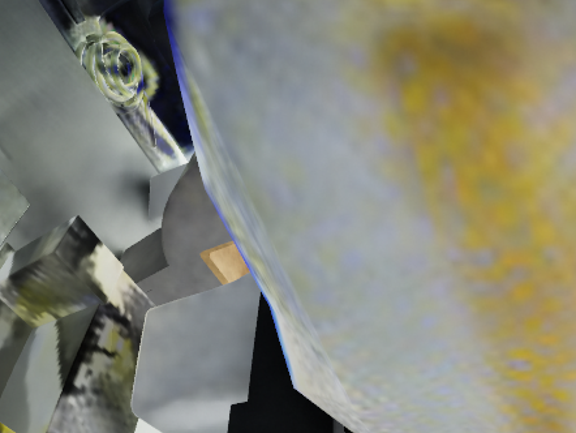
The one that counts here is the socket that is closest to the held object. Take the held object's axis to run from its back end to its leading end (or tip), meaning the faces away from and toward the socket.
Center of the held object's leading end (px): (247, 305)
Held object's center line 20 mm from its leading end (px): (246, 354)
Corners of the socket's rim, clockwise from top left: (206, 253), (357, 204), (387, 271), (248, 306)
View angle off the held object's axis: 49°
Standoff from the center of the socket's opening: 30.6 mm
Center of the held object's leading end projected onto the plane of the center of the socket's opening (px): (261, 246)

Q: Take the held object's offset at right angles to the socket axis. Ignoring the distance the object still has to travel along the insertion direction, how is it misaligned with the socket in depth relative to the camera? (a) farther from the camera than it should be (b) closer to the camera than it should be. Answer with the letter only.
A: b

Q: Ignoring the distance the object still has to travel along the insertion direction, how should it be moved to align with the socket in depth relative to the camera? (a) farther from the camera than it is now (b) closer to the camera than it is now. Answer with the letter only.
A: a

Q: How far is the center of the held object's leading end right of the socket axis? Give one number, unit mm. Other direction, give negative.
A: -14.2

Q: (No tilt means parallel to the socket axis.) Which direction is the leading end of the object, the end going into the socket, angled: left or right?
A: left

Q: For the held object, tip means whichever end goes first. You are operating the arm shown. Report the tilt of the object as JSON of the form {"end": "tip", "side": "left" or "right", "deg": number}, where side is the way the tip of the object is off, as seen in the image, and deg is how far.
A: {"end": "tip", "side": "left", "deg": 9}

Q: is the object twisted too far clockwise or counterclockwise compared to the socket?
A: clockwise

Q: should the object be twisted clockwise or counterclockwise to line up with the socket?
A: counterclockwise
